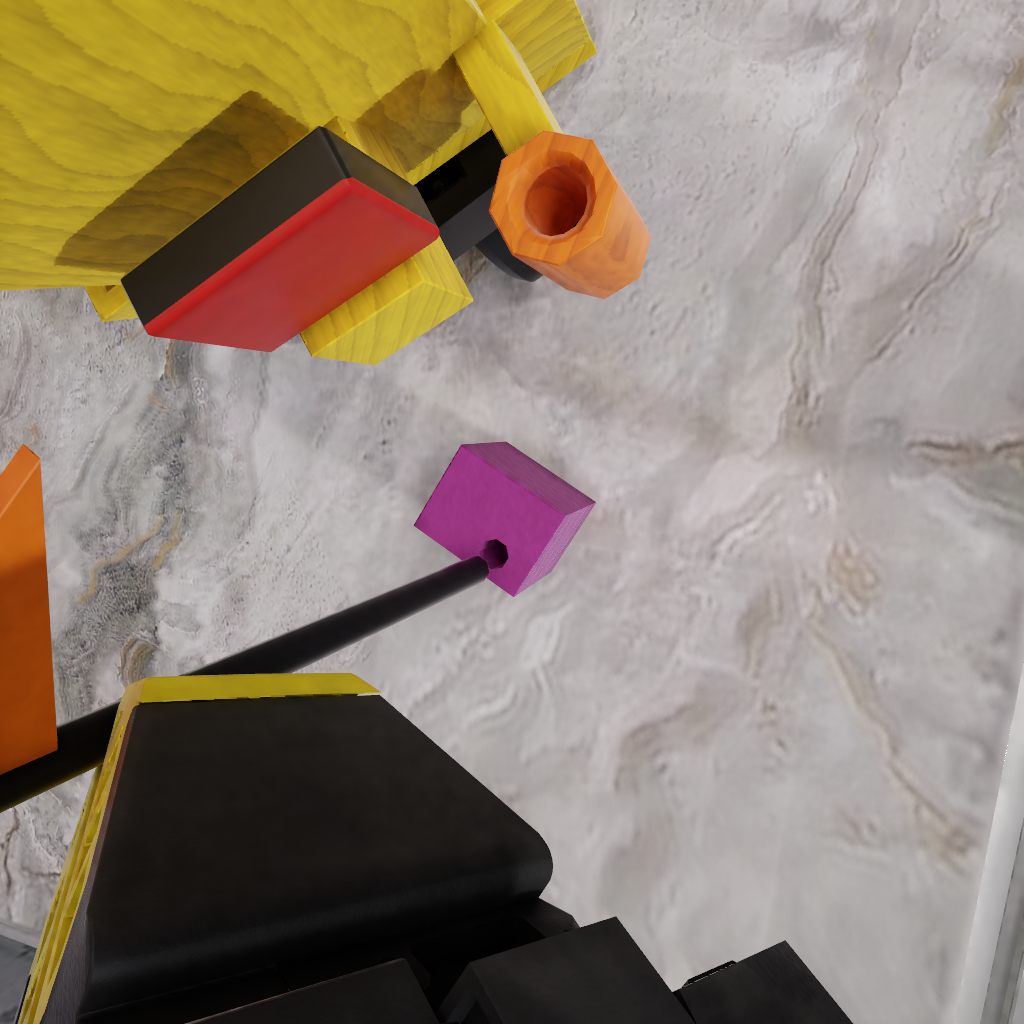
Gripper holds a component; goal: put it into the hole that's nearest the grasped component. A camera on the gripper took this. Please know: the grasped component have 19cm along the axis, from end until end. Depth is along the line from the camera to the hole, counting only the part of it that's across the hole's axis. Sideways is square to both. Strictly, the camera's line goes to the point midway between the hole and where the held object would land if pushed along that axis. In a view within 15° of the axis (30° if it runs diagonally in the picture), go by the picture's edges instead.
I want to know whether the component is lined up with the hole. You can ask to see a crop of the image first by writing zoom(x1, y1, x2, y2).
zoom(430, 510, 530, 610)
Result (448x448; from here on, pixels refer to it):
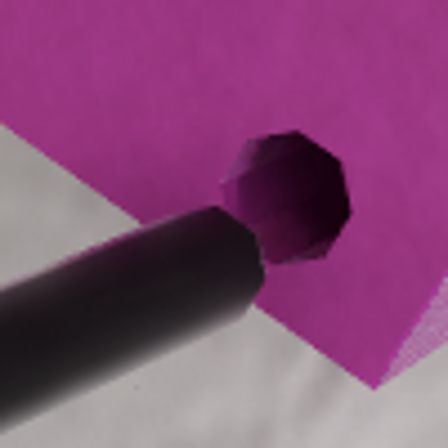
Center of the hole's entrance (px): (286, 198)
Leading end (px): (221, 260)
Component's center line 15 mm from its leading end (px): (119, 305)
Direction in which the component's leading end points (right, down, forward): [0.41, -0.14, 0.90]
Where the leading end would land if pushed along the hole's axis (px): (273, 234)

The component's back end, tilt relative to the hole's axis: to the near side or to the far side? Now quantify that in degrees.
8 degrees to the far side

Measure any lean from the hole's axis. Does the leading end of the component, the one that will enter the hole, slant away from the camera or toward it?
toward

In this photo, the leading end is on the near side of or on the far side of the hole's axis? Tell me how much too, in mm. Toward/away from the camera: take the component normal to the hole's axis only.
2.1 mm to the far side

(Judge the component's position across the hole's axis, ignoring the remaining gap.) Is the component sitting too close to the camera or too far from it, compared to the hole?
Too far
